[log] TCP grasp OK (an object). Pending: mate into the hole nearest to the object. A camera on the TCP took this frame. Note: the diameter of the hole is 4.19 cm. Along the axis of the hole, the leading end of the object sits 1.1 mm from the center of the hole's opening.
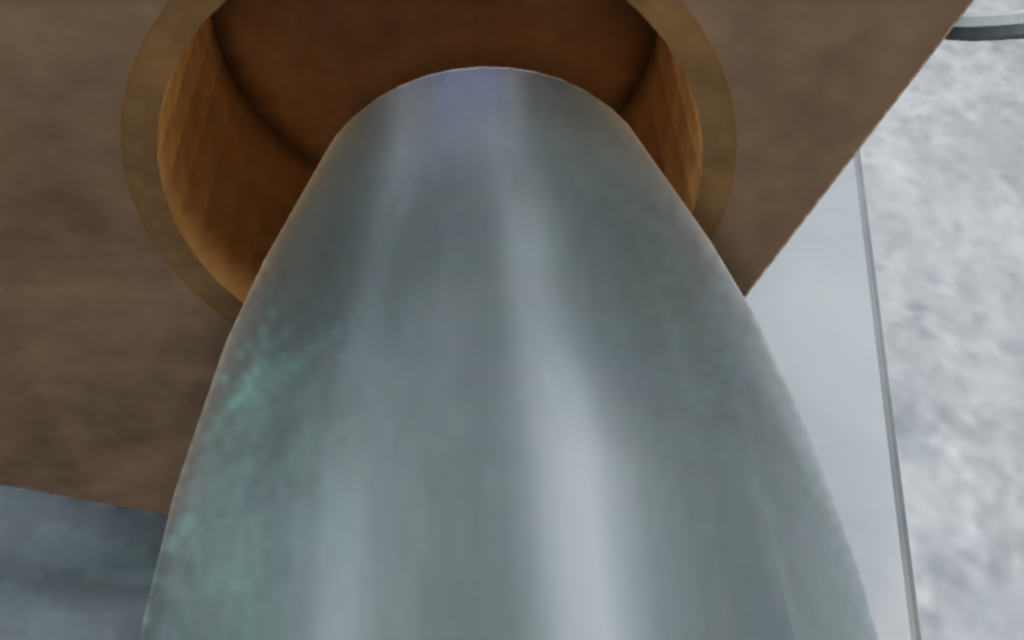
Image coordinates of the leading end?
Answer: (483, 189)
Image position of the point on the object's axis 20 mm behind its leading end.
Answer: (494, 400)
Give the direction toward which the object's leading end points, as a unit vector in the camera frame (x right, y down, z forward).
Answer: [-0.05, -0.77, 0.64]
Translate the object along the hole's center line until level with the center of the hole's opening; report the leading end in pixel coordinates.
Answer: (483, 179)
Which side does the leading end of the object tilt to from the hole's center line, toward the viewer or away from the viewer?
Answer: toward
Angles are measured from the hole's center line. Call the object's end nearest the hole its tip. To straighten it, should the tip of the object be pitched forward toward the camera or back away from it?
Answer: The tip should be pitched back away from the camera.
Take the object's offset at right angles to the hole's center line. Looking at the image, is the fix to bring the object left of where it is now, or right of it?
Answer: The fix is to bring it left.
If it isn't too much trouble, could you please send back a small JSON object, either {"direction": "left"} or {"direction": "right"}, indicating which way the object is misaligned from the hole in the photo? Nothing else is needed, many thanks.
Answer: {"direction": "right"}
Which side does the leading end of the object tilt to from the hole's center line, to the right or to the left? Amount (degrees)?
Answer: 1° left
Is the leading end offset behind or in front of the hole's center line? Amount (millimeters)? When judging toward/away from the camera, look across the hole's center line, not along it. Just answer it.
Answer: 0.7 mm in front
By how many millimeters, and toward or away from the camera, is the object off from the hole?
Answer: 0.7 mm toward the camera.
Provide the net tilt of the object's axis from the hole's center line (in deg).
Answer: 4
